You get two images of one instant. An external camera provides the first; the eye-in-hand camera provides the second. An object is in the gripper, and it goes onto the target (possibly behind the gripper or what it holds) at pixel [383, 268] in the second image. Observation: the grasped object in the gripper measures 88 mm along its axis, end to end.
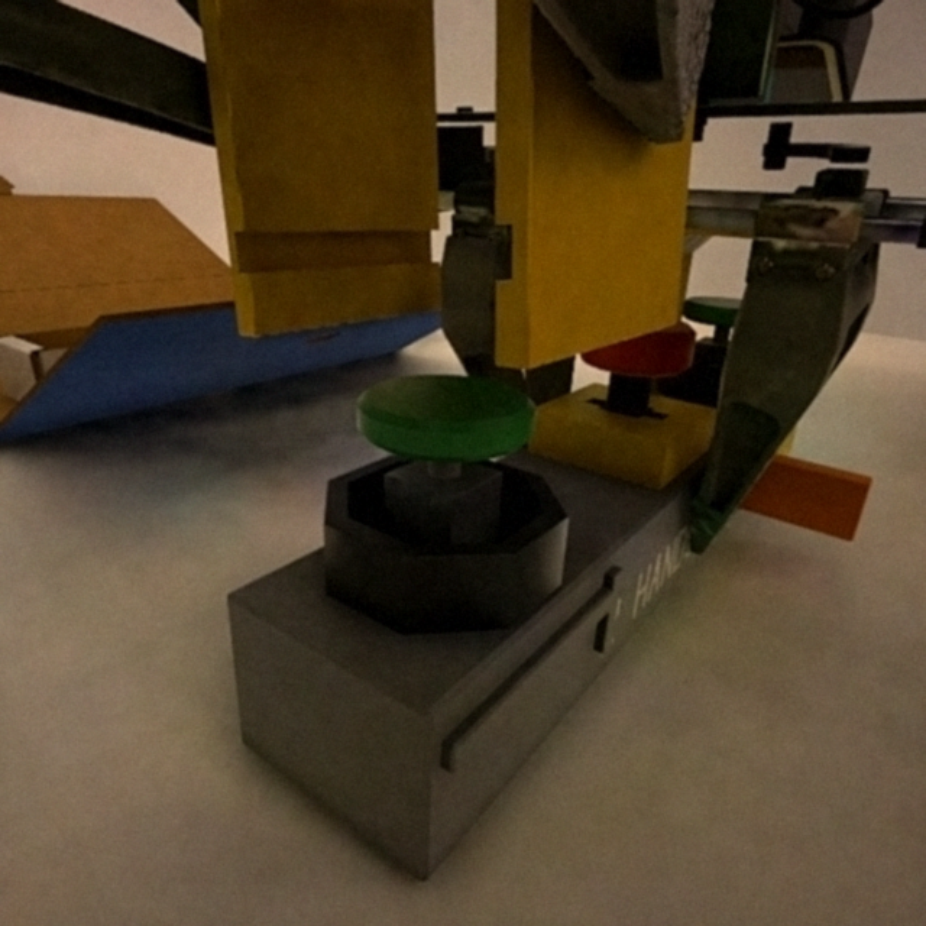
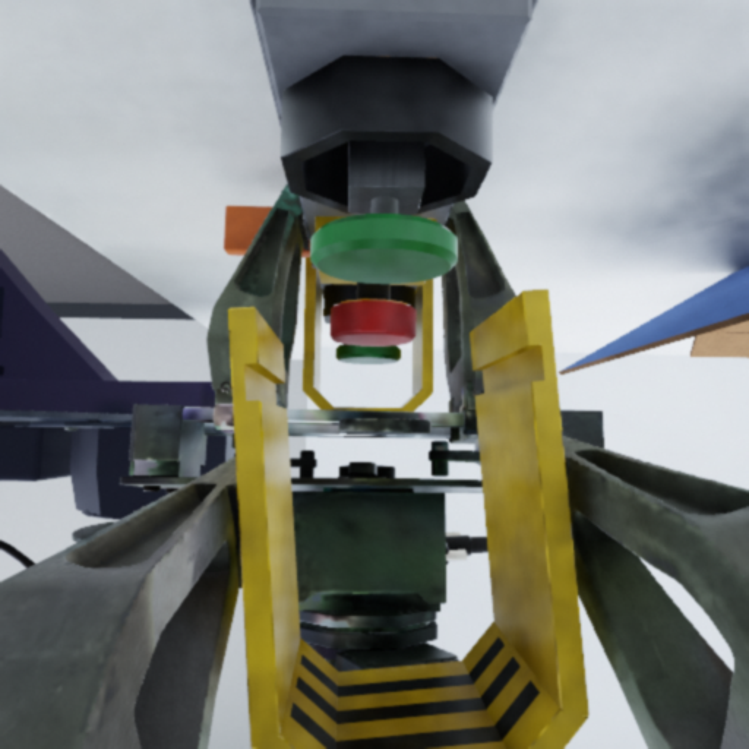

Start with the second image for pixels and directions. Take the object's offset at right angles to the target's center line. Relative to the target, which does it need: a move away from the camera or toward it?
toward
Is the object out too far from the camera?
Yes
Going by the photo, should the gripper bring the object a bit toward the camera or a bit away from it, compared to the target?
A bit toward the camera, 3.2 mm.
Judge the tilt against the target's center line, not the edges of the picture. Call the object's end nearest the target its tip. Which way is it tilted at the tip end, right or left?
left
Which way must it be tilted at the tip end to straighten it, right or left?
right
